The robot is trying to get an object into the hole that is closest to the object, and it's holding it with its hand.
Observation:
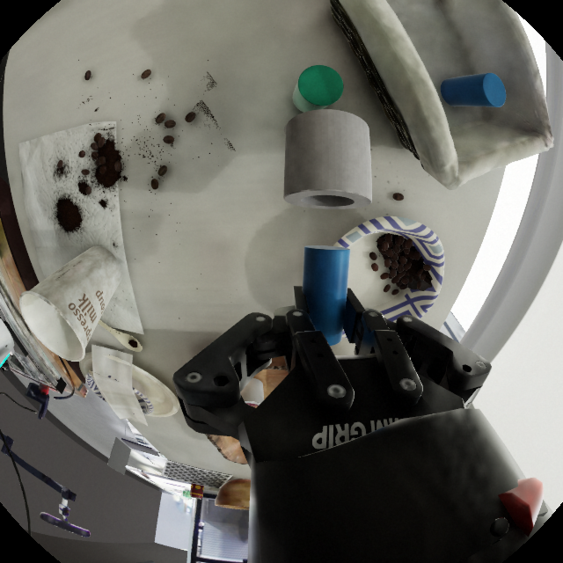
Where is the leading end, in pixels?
(327, 247)
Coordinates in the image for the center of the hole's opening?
(327, 201)
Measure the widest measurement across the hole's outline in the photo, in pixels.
53
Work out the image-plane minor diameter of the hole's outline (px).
11
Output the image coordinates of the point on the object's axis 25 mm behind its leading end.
(324, 286)
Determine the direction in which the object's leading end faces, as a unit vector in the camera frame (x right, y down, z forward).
[0.03, -0.97, -0.23]
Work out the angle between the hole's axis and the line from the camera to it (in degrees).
78
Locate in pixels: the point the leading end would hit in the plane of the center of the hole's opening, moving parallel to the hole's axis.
(328, 202)
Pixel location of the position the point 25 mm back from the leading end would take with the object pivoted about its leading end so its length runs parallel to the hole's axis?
(325, 287)
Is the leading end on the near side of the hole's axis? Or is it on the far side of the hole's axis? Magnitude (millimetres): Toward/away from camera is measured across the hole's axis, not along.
Hard to tell from this view: probably between 4.0 mm to the near side and 8.0 mm to the far side. A closer look or another angle would help.
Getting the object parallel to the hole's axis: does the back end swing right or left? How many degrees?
1 degree right
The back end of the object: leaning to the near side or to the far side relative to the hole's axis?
Far side
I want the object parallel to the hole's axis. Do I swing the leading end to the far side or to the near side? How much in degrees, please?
6 degrees to the far side
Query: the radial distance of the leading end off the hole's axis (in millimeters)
3.3
